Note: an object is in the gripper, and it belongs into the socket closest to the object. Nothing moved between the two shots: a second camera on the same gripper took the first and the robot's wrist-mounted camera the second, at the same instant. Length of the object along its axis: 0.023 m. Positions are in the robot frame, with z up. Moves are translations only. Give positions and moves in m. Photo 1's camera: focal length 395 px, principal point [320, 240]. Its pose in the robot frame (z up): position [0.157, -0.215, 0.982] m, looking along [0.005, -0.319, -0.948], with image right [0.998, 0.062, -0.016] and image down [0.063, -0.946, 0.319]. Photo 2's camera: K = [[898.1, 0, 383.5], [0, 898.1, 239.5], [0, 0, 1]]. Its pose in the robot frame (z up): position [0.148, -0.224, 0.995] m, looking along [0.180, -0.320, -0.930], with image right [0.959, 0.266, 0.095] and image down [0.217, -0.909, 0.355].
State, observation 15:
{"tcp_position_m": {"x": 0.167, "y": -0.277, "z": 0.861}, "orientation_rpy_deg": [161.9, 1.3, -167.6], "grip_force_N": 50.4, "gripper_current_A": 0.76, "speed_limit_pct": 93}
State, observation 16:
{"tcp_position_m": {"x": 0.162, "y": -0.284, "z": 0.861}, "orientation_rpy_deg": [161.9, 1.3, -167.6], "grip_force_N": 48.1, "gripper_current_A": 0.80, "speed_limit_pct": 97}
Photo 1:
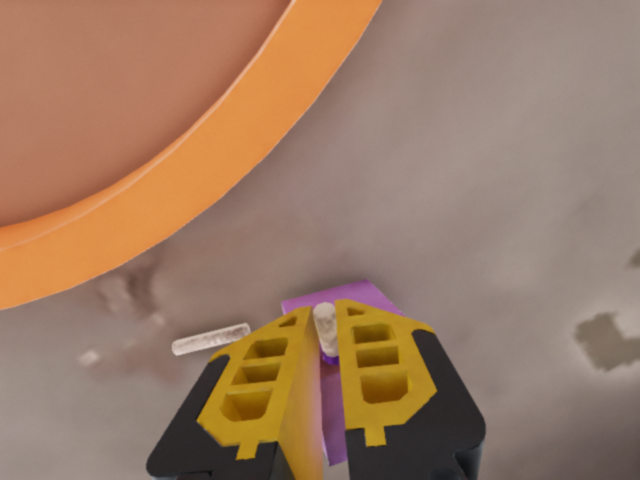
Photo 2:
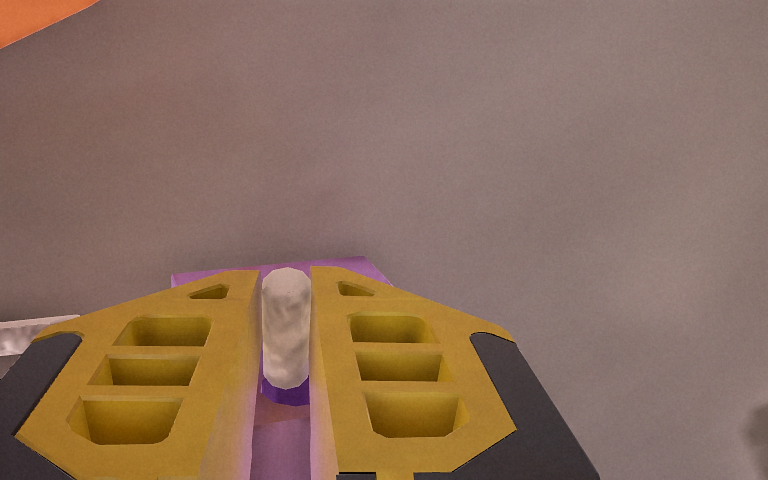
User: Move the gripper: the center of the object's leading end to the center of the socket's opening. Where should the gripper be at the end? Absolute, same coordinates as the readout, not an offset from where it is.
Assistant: {"x": 0.164, "y": -0.286, "z": 0.861}
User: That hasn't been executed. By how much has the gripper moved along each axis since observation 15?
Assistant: {"x": -0.005, "y": -0.007, "z": 0.000}
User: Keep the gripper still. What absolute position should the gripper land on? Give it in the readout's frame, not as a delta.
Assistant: {"x": 0.162, "y": -0.284, "z": 0.861}
